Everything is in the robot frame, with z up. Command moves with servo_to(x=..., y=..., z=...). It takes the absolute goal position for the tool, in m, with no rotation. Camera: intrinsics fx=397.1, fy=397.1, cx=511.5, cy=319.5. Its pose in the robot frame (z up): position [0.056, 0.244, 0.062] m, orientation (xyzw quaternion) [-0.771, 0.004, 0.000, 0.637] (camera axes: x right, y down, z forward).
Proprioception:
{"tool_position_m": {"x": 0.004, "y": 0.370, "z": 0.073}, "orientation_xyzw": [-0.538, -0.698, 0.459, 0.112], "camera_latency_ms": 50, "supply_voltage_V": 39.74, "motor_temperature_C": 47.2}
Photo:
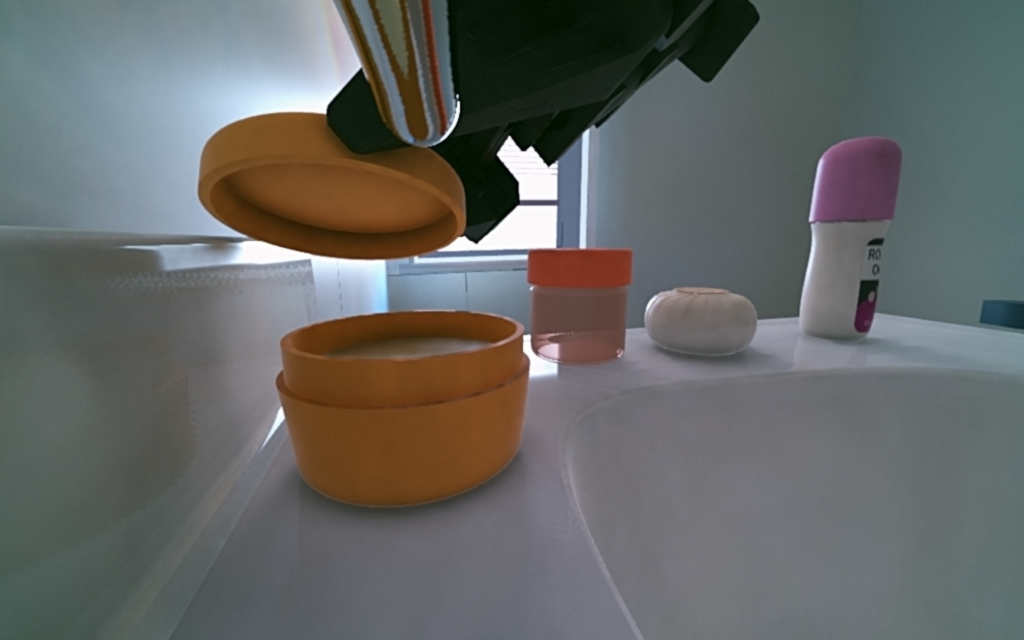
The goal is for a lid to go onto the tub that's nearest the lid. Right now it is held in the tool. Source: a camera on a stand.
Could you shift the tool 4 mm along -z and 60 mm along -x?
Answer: servo_to(x=-0.056, y=0.370, z=0.069)
